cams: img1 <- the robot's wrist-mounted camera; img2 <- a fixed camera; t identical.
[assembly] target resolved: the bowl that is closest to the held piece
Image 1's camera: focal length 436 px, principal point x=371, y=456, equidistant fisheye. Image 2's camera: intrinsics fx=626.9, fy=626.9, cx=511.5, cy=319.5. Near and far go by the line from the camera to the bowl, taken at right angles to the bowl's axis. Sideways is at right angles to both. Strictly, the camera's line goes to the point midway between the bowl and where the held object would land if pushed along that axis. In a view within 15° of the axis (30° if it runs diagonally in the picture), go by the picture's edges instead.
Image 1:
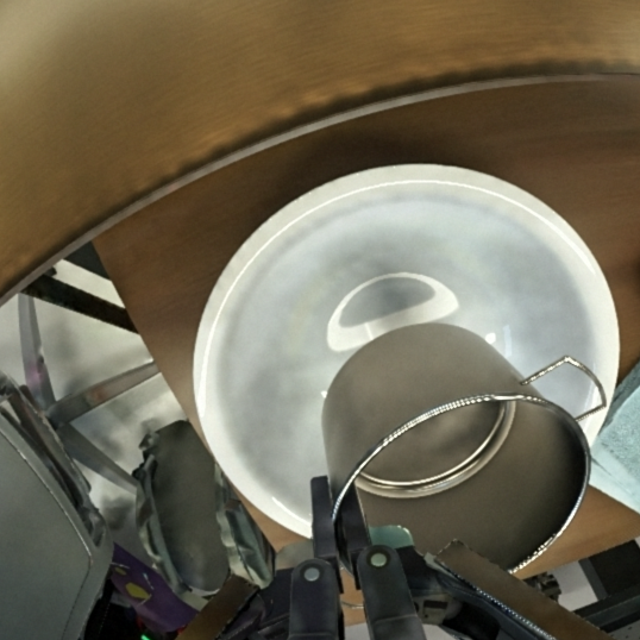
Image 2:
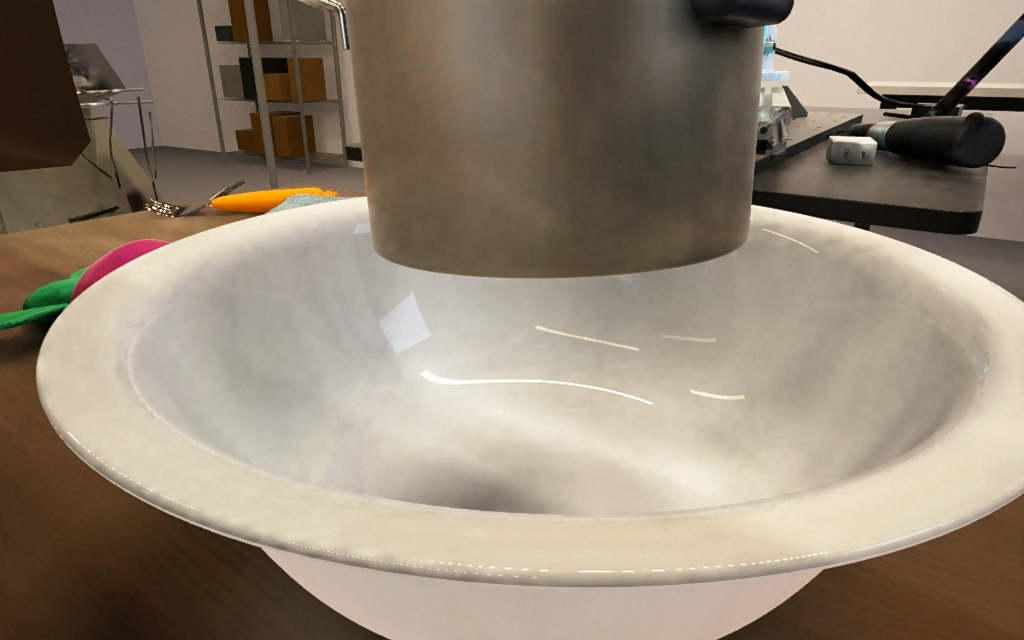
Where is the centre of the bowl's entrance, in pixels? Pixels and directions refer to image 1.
x=422, y=401
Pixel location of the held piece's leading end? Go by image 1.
x=420, y=414
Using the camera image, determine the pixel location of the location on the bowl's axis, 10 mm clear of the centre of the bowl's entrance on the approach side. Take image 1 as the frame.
x=426, y=412
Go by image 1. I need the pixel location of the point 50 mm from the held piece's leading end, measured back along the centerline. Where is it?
x=456, y=487
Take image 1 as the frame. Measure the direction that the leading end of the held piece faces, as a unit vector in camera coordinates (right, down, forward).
[-0.18, -0.60, 0.78]
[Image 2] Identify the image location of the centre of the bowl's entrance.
x=540, y=262
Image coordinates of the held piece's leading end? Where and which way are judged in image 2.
x=556, y=237
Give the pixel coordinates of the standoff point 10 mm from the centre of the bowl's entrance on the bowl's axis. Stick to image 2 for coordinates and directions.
x=541, y=224
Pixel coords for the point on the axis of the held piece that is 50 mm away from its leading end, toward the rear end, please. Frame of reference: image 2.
x=552, y=18
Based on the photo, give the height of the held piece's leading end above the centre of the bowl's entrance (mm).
6.4 mm
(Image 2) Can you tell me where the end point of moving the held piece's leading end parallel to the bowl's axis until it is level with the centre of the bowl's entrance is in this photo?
x=555, y=262
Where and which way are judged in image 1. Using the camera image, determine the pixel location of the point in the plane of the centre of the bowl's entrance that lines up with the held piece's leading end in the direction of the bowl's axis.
x=417, y=407
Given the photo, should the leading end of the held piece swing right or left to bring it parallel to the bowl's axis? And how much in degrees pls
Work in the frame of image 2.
Left, 3°
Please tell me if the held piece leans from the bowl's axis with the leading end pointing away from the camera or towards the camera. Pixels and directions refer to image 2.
Towards
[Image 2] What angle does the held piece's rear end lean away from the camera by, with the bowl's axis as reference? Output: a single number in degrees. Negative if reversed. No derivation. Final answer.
5
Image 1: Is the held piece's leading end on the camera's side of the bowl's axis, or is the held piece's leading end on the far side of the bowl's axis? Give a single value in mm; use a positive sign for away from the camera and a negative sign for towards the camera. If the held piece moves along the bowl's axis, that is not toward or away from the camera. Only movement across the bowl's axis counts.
2.5
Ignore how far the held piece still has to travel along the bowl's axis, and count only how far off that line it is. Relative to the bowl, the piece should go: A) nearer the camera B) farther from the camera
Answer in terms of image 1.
A
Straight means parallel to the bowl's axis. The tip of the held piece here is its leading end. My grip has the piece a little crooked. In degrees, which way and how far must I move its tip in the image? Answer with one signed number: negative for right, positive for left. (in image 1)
-5°
